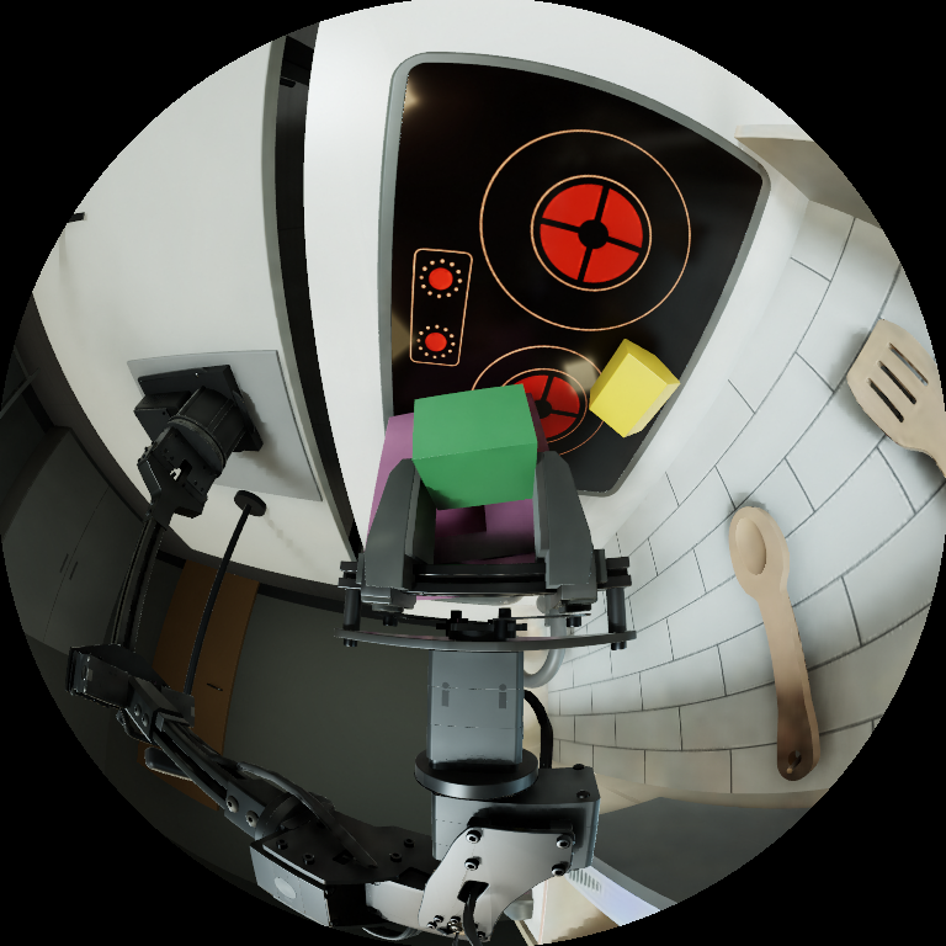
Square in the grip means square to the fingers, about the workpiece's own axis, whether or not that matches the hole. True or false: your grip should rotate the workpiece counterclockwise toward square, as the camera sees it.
False
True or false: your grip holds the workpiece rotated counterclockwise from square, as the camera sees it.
True
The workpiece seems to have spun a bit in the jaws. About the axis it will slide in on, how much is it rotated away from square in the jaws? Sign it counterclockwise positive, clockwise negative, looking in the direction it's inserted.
6°
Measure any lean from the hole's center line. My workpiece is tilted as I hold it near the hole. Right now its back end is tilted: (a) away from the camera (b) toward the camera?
b
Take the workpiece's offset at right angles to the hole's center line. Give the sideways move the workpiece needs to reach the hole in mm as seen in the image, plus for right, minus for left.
-23 mm
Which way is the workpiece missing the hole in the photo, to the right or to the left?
It's missing it to the right.
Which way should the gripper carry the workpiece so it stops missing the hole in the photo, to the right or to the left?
It should carry it to the left.
